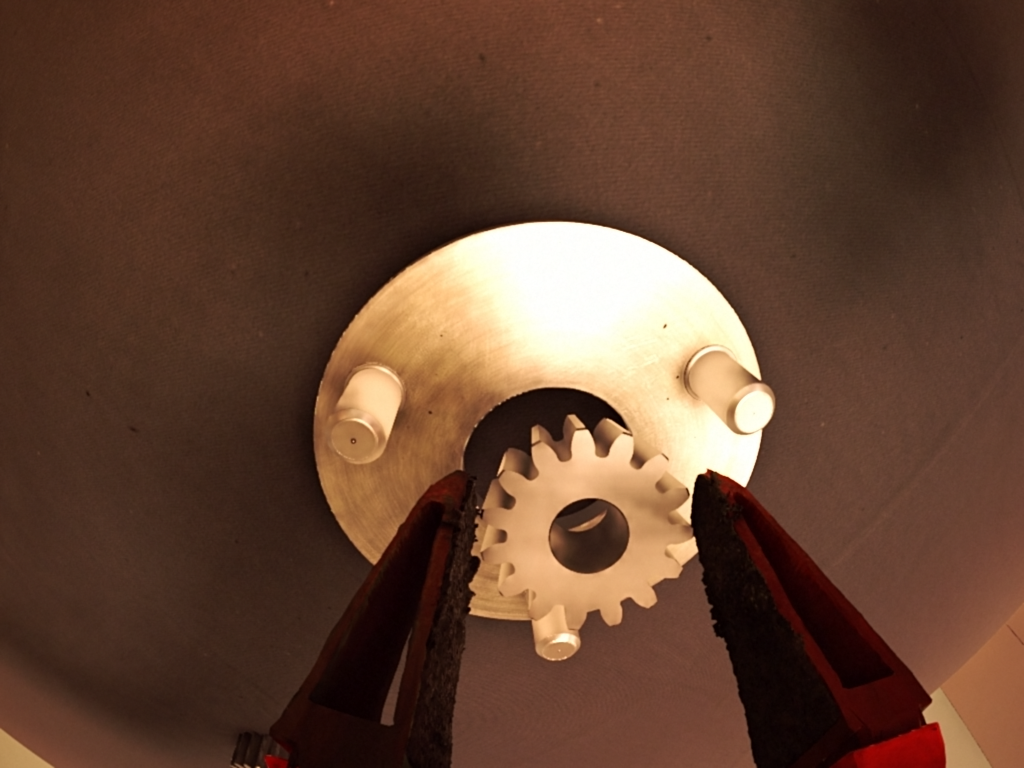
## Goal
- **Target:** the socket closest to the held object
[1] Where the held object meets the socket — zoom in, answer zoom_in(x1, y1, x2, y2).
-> zoom_in(310, 290, 700, 680)
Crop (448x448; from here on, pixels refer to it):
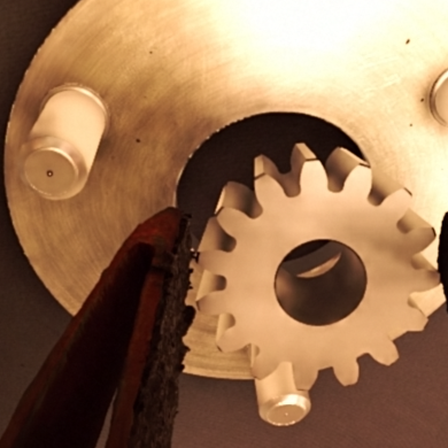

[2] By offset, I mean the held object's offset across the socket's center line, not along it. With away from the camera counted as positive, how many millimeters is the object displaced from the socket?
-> -4.9 mm

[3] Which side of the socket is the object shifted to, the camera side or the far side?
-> The camera side, 4.9 mm.

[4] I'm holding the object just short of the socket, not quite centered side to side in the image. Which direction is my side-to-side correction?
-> Leftward.

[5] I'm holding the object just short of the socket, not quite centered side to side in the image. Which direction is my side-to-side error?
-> Rightward.

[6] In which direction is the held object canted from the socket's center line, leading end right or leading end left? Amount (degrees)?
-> 0°

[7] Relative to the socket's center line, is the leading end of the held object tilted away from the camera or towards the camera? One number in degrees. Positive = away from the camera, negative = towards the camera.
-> 22

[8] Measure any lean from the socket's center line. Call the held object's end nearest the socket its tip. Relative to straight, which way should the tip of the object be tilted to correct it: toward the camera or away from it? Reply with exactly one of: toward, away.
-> toward

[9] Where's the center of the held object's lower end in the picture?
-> (307, 243)

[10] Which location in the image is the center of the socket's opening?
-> (276, 204)

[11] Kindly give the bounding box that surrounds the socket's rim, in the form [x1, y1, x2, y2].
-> [175, 113, 371, 280]

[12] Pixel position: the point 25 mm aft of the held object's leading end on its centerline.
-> (320, 283)

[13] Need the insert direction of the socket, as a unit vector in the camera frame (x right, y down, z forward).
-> [-0.07, -0.39, 0.92]

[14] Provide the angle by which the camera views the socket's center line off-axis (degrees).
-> 34°

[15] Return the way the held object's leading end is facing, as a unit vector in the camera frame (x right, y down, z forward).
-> [0.04, -0.03, 1.00]

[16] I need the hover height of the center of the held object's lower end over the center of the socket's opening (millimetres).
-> 24.3 mm

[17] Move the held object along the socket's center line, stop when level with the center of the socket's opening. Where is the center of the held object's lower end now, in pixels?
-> (289, 184)

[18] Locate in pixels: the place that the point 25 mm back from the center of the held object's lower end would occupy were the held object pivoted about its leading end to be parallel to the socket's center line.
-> (332, 327)

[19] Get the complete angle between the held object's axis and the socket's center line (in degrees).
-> 22°
